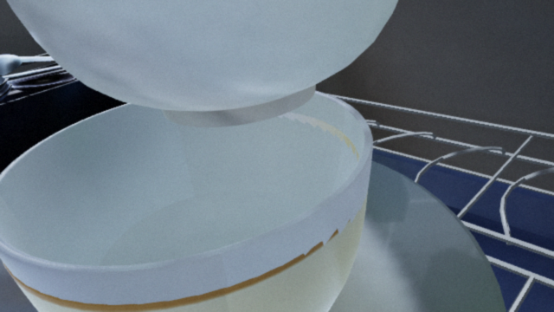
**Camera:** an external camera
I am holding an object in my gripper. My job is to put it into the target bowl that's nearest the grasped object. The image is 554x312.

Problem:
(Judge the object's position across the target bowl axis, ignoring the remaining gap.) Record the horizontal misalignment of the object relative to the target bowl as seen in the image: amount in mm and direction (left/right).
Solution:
19.4 mm right
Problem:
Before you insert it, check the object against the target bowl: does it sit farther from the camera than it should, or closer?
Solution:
Farther
